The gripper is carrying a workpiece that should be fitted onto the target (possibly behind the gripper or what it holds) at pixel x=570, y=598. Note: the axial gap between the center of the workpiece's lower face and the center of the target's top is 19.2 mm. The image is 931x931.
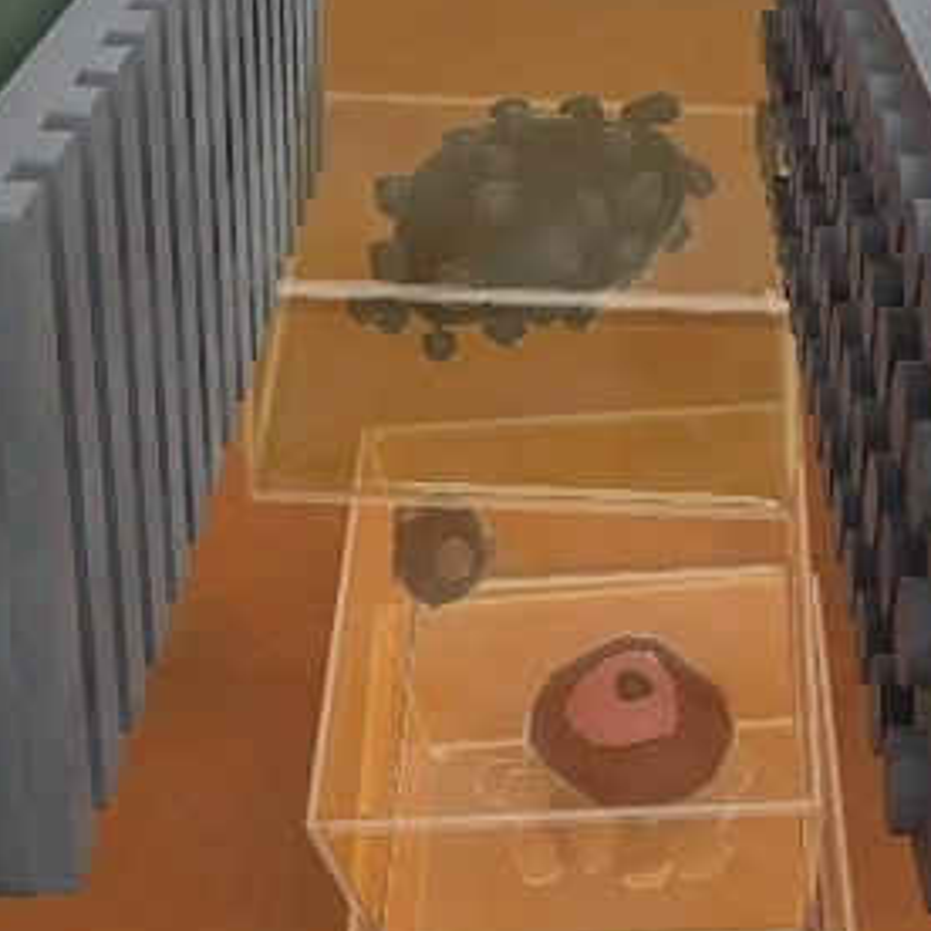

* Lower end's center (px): (536, 292)
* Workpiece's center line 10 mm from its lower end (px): (535, 169)
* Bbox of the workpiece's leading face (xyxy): [242, 95, 799, 525]
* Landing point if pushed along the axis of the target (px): (574, 514)
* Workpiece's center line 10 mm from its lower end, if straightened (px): (512, 158)
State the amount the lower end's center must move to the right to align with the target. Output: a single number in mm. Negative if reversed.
-1
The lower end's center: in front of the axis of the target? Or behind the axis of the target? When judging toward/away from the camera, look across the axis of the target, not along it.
Behind
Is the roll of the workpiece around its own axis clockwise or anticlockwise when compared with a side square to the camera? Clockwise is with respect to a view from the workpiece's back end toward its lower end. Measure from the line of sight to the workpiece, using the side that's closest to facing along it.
Clockwise
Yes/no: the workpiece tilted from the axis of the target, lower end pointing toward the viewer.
No
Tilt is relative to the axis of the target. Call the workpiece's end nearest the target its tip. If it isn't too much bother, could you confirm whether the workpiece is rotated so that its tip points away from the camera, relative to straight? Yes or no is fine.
Yes
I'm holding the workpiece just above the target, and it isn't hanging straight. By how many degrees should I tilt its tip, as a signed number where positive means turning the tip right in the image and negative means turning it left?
6°
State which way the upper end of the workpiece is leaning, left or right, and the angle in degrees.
Right, 6 degrees
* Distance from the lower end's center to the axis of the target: 7 mm
